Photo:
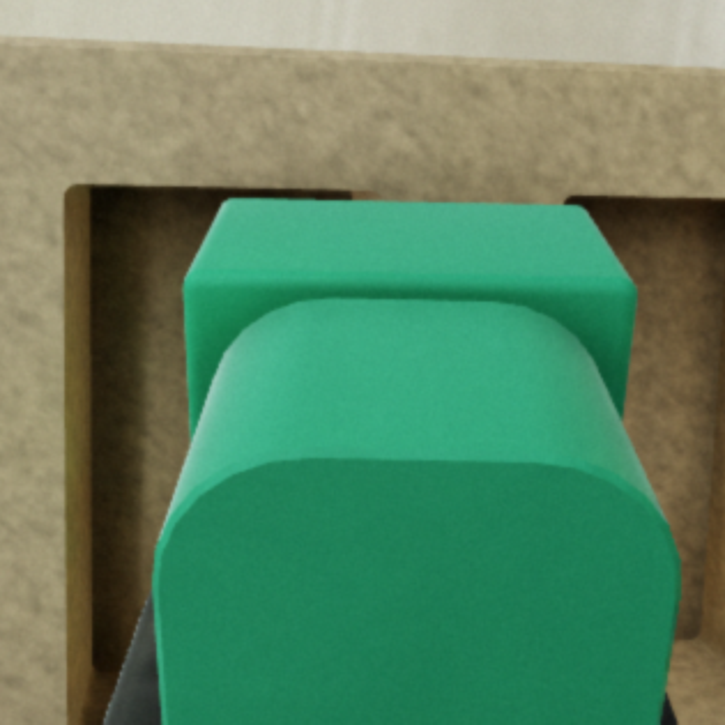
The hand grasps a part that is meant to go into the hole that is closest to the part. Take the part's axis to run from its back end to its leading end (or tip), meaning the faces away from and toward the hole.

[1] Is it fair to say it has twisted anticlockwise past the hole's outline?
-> Yes

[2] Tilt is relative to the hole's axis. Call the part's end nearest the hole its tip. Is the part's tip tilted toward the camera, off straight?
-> Yes.

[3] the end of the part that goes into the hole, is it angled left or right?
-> right

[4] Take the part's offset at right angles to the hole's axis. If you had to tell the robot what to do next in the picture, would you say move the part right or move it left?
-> I'd say move it left.

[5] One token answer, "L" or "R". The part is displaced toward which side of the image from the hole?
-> R

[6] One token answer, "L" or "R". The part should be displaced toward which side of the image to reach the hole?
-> L
